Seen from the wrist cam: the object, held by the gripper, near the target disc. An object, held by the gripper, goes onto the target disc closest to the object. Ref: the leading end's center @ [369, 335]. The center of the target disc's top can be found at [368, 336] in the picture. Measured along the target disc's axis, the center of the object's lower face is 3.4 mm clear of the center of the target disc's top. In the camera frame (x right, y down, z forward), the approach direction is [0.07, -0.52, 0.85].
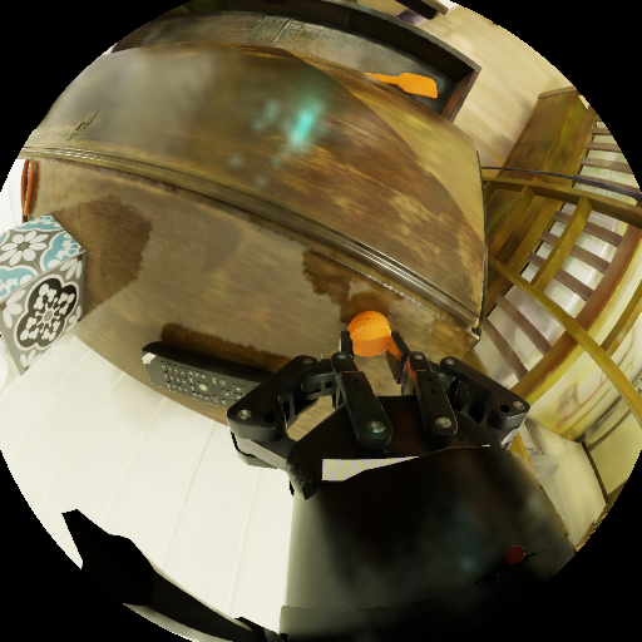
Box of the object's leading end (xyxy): [347, 318, 390, 350]
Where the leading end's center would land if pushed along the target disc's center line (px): [368, 332]

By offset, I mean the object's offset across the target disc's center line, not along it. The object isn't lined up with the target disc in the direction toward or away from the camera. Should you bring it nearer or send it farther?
Farther

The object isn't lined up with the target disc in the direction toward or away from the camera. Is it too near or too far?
Too near

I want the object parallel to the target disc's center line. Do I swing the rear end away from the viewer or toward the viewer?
Toward

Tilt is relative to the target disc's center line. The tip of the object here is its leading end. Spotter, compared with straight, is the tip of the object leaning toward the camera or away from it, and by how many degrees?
Toward the camera, 8°
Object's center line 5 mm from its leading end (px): [369, 340]
